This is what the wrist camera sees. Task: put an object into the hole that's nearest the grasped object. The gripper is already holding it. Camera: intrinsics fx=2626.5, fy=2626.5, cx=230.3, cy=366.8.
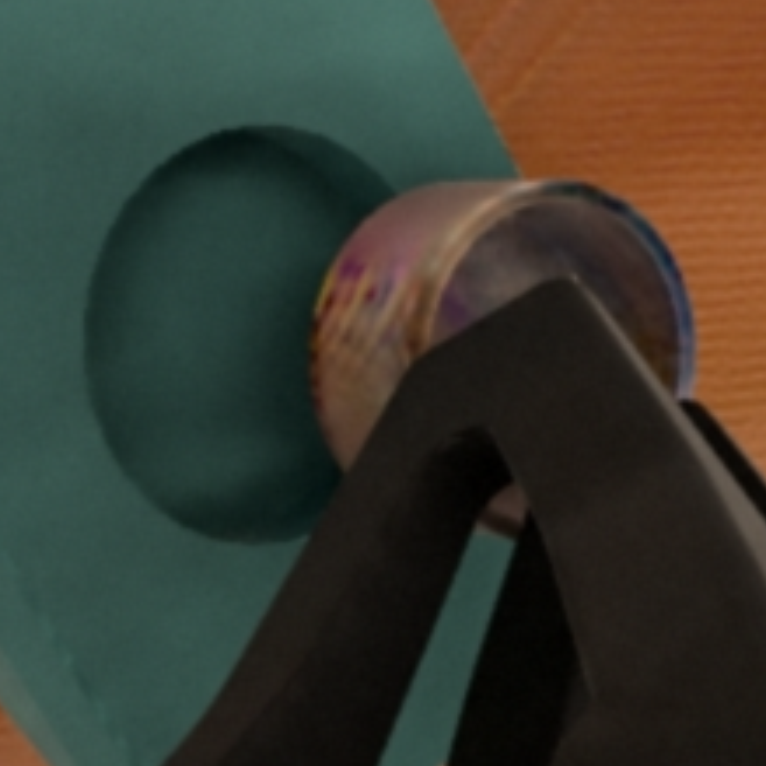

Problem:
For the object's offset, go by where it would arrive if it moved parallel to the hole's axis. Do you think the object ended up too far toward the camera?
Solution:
No
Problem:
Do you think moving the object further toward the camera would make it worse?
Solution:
No
